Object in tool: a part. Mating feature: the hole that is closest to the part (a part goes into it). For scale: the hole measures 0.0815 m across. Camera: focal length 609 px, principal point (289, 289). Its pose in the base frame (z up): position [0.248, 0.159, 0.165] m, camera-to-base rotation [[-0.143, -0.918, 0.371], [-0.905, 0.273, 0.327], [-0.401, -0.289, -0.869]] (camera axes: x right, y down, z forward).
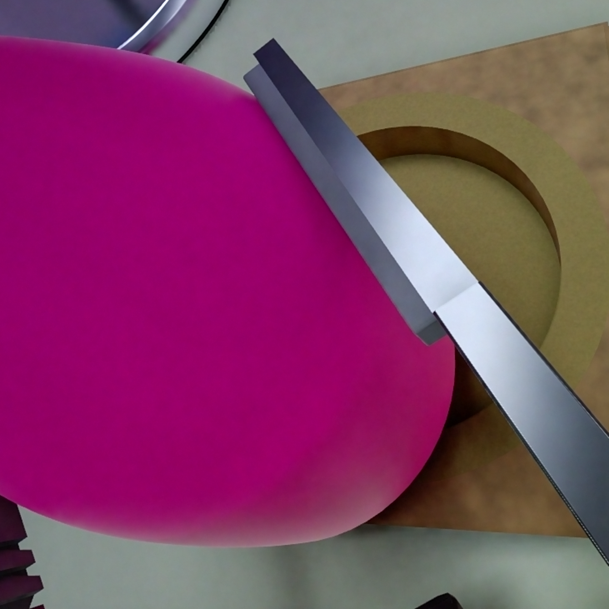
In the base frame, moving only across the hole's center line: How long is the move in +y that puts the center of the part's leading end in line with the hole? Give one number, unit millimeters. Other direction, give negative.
-26.8
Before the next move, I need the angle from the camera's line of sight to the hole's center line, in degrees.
24°
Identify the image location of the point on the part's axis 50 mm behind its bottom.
(167, 304)
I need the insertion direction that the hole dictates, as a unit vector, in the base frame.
[0.00, 0.00, -1.00]
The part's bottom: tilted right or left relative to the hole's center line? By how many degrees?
0°
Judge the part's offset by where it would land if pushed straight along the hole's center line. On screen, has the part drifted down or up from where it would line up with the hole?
Down
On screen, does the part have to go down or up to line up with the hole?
Up
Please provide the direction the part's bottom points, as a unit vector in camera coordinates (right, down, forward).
[0.41, 0.31, 0.86]
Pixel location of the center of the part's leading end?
(286, 364)
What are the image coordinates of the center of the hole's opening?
(382, 271)
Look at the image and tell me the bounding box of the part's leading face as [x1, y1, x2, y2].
[149, 212, 455, 542]
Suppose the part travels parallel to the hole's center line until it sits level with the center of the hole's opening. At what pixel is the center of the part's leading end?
(295, 368)
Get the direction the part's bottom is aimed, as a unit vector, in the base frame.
[-0.03, 0.00, -1.00]
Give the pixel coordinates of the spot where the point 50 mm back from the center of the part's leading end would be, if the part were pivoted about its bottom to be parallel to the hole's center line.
(168, 311)
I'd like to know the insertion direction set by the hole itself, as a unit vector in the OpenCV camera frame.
[0.40, 0.29, 0.87]
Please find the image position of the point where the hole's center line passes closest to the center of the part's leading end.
(375, 264)
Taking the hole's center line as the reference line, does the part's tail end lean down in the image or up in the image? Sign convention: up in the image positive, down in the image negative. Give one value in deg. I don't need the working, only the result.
1
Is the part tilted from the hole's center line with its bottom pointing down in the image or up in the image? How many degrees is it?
Down, 1°
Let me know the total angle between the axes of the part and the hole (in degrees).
2°
